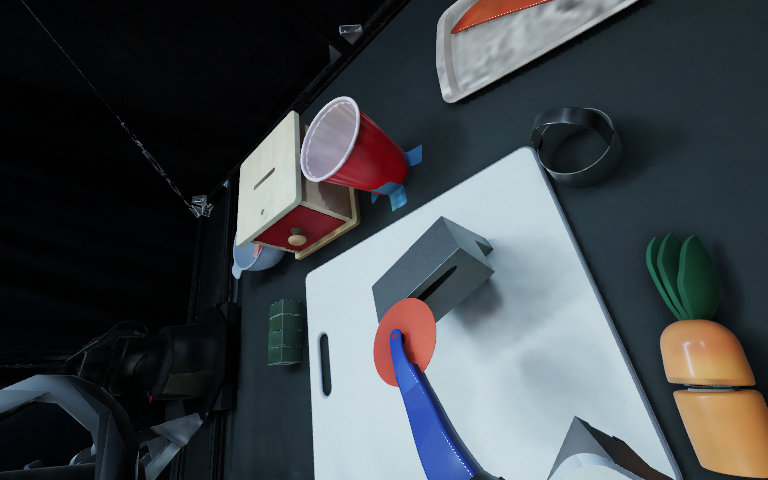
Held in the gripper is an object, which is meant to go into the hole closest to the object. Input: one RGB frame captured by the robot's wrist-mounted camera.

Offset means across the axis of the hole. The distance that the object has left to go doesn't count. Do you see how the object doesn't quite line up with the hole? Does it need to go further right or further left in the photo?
It needs to go further right.
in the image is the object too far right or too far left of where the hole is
too far left
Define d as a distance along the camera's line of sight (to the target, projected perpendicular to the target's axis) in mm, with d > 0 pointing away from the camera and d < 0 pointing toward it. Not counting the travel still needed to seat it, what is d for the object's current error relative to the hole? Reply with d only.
3.6
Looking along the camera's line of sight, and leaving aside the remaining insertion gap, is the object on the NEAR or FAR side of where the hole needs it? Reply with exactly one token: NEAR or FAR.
FAR
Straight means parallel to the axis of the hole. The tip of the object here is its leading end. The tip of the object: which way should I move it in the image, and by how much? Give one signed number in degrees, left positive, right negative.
-11.3°
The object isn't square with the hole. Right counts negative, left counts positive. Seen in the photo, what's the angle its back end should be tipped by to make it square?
11.3°
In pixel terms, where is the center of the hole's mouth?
x=427, y=292
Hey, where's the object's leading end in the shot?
x=387, y=311
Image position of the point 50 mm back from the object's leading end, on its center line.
x=414, y=362
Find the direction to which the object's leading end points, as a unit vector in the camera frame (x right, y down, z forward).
[-0.34, -0.49, 0.80]
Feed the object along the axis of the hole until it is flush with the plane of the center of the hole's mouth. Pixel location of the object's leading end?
x=386, y=308
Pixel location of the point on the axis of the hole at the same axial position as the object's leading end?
x=428, y=296
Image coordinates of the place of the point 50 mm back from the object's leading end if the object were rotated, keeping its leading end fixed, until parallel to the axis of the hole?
x=400, y=367
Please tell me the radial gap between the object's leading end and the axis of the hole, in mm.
33.7 mm
